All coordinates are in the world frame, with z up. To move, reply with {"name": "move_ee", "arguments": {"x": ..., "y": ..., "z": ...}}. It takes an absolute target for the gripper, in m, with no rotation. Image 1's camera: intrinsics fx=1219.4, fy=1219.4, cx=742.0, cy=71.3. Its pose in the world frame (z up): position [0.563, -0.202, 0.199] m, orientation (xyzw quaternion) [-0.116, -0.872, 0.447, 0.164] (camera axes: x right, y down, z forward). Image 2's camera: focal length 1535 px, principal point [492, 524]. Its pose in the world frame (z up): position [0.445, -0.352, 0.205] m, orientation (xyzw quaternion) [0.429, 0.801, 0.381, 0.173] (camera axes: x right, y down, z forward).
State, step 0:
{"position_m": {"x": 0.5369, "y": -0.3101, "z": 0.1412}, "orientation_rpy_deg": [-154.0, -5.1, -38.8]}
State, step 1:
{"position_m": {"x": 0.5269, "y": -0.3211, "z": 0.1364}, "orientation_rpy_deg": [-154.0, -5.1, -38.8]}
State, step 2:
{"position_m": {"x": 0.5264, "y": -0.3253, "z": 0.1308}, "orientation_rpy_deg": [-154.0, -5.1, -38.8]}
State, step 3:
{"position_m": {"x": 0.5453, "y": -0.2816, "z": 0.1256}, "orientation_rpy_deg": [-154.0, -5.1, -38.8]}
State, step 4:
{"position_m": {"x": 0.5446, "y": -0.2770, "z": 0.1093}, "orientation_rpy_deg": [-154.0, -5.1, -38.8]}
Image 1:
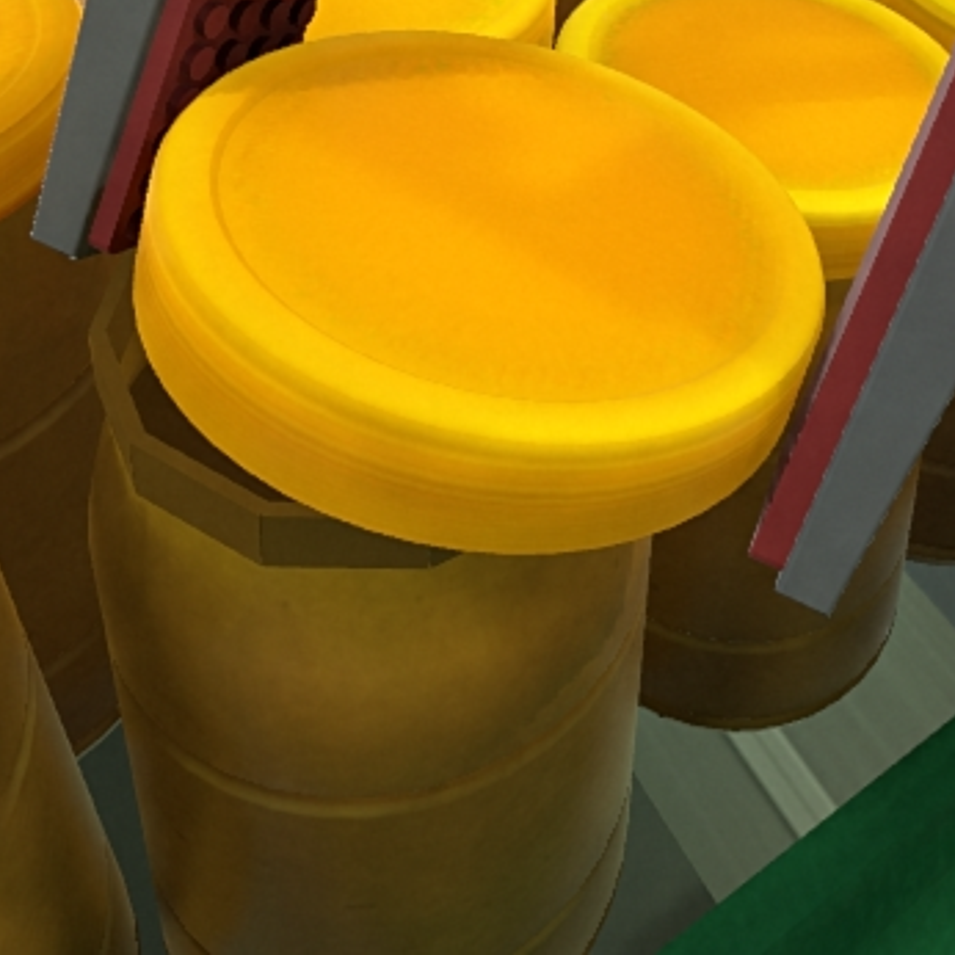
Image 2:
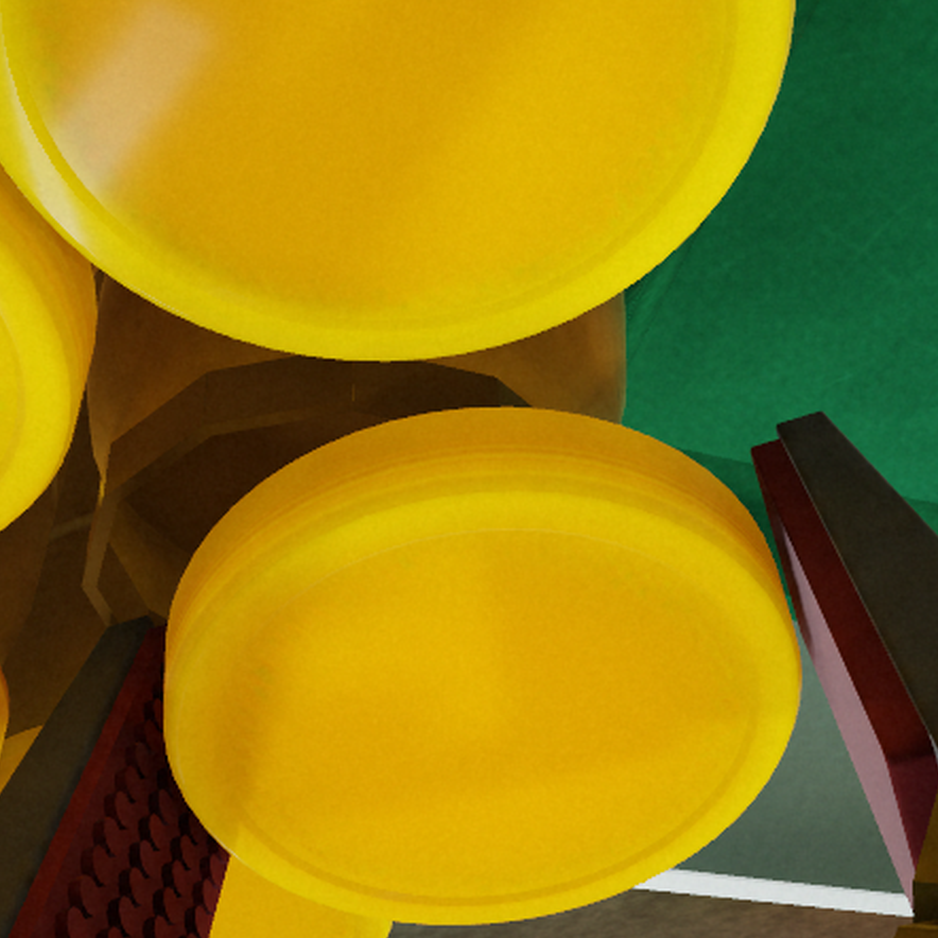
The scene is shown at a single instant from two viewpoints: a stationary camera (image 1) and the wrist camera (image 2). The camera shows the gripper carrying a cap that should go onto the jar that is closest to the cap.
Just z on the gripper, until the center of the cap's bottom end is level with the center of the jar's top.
{"name": "move_ee", "arguments": {"x": 0.5446, "y": -0.2770, "z": 0.0997}}
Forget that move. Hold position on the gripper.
{"name": "move_ee", "arguments": {"x": 0.5446, "y": -0.2770, "z": 0.1093}}
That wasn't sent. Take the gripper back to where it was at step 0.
{"name": "move_ee", "arguments": {"x": 0.5369, "y": -0.3101, "z": 0.1412}}
